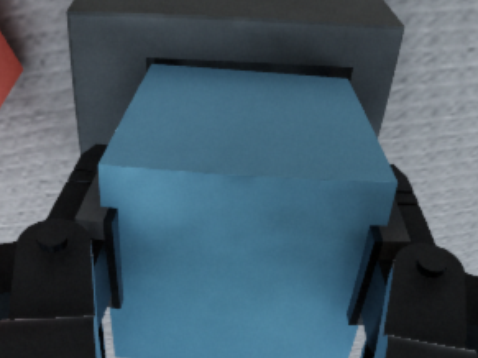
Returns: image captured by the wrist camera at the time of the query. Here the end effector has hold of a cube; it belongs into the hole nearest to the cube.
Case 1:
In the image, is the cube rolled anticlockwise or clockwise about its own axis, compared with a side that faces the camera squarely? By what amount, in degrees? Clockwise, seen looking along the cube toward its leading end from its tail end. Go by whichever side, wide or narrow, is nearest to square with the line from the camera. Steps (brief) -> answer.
Across its leading end, its midline runs from (150, 152) to (334, 164)
Square to the camera, that would run from (151, 155) to (335, 161)
So it's rolled about 2° clockwise
So: clockwise, 2°

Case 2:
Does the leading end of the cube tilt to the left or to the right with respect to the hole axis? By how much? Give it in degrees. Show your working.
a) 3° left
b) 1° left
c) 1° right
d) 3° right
Leading end at (243, 159)
50 mm back along its center line: (237, 286)
If it were straight, that would be at (255, 314)
The difference has a component of 15.5 px to the left
At about 5.23 px/mm, that's 15.5 / 5.23 = 3.0 mm
Its tail end leans asin(3.0 / 50) = 3° that way, so its leading end points to the right
So: d

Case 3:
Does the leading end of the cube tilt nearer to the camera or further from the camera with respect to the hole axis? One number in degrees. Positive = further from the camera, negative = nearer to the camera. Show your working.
Leading end at (243, 159)
50 mm back along its center line: (237, 286)
If it were straight, that would be at (255, 314)
The difference has a component of 25.5 px nearer to the camera
At about 2.98 px/mm, that's 25.5 / 2.98 = 8.6 mm
Its tail end leans asin(8.6 / 50) = 10° that way, so its leading end points further from the camera
So: 10
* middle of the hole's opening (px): (243, 147)
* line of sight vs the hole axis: 37°
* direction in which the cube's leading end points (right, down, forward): [0.07, -0.34, 0.94]
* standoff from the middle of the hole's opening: 6.3 mm
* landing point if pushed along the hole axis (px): (241, 145)
